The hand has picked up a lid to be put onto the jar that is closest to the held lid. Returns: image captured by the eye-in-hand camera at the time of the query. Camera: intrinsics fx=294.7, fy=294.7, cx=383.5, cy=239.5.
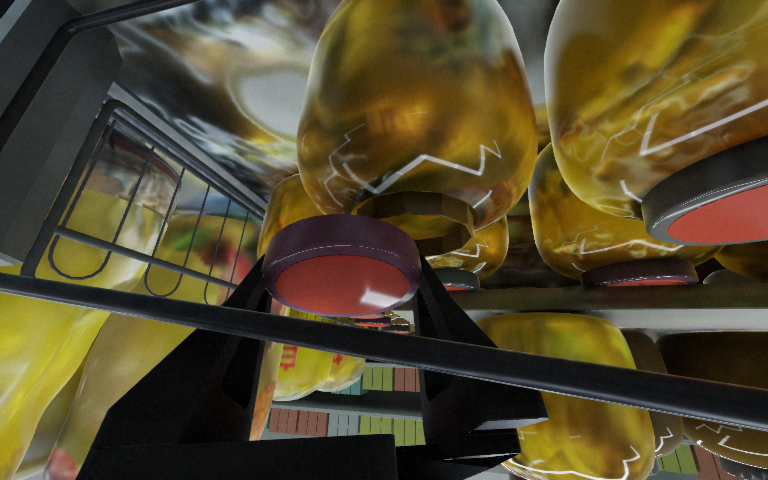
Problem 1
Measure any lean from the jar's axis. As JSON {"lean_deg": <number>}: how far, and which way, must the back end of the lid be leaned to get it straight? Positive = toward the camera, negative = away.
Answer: {"lean_deg": -14}
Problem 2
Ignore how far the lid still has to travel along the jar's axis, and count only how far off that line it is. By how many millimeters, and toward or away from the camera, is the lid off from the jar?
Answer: 6 mm toward the camera.
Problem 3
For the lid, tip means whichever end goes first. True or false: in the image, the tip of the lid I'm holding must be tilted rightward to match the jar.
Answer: True
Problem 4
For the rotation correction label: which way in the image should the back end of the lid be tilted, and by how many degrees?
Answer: Left, 5°
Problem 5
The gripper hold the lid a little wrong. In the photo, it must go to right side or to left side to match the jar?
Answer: Right side
